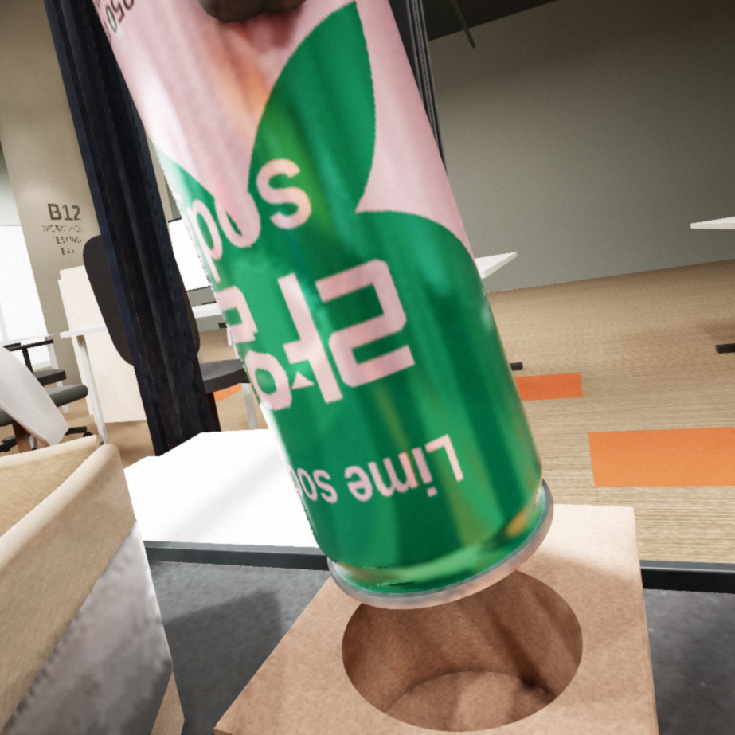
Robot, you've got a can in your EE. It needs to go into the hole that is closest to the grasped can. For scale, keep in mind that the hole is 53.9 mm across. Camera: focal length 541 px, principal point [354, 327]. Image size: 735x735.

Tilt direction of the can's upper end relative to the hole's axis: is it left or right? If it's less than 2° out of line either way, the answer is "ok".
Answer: Left
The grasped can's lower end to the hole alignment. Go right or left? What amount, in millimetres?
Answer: 0.5 mm right
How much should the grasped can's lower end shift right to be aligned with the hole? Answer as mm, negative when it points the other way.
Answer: 0.5
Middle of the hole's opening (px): [456, 629]
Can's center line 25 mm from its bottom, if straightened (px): [420, 419]
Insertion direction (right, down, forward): [0.17, 0.98, 0.12]
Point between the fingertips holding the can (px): [256, 87]
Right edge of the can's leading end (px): [549, 492]
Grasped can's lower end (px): [437, 525]
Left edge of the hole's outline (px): [342, 641]
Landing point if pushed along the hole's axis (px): [454, 628]
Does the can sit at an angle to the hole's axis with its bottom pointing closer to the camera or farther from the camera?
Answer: Farther
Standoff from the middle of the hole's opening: 25.4 mm
